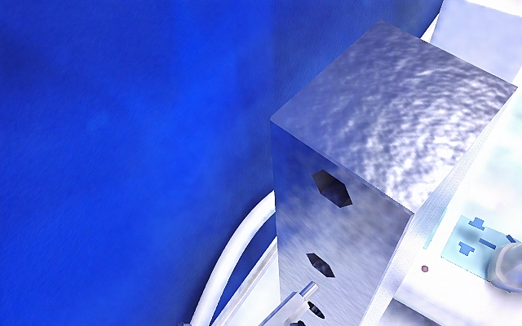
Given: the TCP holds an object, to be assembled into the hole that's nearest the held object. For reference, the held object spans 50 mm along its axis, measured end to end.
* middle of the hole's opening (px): (320, 265)
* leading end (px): (315, 285)
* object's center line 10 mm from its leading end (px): (286, 313)
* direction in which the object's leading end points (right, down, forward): [0.73, -0.58, 0.36]
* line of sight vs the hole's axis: 72°
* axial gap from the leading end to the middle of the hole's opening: 5.2 mm
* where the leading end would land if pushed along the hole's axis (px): (329, 269)
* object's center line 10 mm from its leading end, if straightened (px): (289, 316)
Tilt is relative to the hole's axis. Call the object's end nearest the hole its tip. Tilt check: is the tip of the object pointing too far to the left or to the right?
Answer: right
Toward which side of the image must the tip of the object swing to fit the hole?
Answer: Left
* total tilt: 4°
